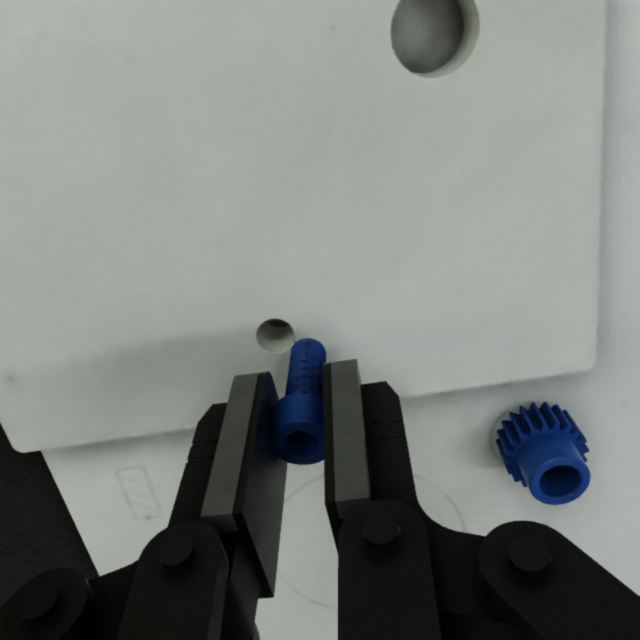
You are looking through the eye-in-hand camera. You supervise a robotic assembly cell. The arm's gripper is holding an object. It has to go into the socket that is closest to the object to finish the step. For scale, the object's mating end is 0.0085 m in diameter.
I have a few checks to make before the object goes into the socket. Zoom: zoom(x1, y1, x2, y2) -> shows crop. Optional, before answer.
zoom(220, 290, 420, 490)
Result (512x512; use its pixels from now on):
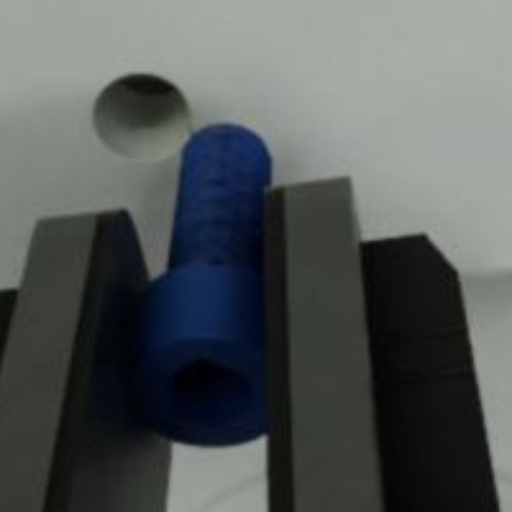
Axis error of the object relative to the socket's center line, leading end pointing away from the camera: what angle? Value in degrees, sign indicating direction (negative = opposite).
-12
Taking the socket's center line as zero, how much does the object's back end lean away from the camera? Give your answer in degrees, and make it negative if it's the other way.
12
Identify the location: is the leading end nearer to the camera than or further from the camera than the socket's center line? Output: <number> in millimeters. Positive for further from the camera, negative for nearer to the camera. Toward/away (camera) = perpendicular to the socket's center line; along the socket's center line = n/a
0.6
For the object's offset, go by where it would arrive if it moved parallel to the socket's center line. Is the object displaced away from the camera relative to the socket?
Yes
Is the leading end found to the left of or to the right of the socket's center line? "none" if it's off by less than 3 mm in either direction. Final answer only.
Right
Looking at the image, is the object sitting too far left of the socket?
No
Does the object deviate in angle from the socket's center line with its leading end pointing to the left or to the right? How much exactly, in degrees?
0 deg
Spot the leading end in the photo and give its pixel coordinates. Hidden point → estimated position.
(227, 158)
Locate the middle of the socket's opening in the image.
(141, 119)
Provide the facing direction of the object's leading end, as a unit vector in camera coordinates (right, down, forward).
[0.03, -0.61, 0.79]
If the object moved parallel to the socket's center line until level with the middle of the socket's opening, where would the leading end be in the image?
(228, 133)
